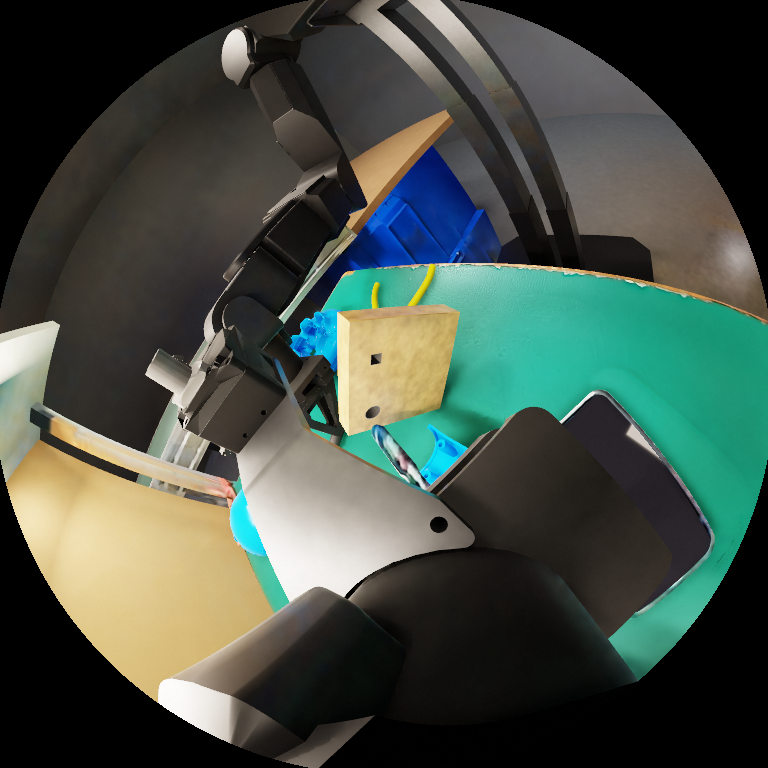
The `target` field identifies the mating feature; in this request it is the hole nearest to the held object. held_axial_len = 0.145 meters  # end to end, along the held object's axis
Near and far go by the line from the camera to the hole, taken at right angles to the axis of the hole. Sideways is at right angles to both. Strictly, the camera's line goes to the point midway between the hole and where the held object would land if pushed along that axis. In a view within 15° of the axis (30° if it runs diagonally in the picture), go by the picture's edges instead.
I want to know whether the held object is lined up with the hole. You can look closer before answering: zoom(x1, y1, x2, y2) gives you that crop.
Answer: zoom(330, 360, 430, 460)
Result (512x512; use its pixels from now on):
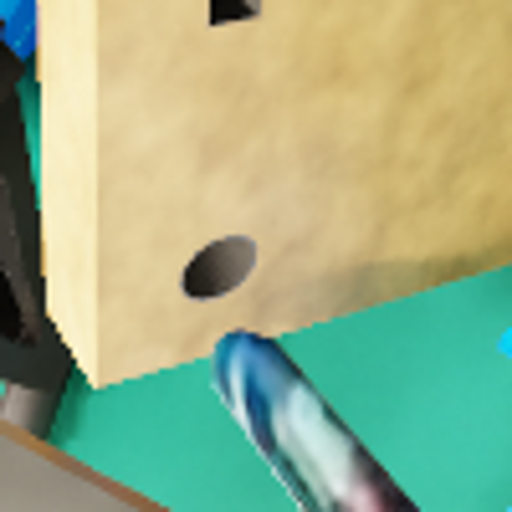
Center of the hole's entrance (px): (219,268)
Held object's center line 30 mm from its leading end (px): (325,467)
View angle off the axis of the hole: 46°
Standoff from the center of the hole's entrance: 10.7 mm
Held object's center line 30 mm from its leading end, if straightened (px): (323,469)
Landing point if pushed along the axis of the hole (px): (199,302)
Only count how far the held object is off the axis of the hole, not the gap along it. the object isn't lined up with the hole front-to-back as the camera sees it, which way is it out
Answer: back, away from the camera
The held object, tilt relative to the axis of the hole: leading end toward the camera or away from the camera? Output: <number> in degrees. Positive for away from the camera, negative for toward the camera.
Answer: 0
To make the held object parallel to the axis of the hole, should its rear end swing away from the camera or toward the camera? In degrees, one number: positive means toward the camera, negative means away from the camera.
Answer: 0
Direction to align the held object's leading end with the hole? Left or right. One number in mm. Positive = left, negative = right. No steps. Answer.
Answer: -5.9
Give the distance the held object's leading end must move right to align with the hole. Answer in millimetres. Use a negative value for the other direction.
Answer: +5.9
